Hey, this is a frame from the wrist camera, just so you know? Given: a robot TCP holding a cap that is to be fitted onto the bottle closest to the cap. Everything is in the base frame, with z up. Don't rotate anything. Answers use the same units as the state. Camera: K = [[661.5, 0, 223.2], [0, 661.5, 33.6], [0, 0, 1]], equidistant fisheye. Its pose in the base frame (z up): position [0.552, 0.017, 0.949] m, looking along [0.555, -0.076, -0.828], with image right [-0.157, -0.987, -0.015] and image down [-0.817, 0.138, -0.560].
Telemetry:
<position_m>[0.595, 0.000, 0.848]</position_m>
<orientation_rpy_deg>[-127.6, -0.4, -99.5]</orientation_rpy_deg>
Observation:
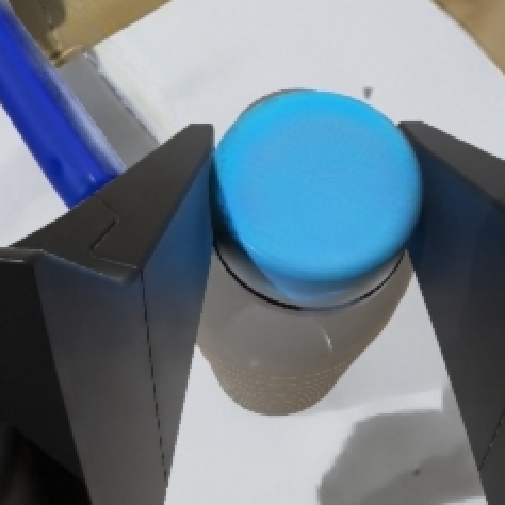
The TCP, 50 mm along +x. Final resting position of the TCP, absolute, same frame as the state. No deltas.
[0.645, 0.000, 0.848]
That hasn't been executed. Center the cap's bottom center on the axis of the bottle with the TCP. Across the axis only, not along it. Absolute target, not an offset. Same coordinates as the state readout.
[0.610, -0.002, 0.848]
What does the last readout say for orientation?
[-127.6, -0.4, -99.5]
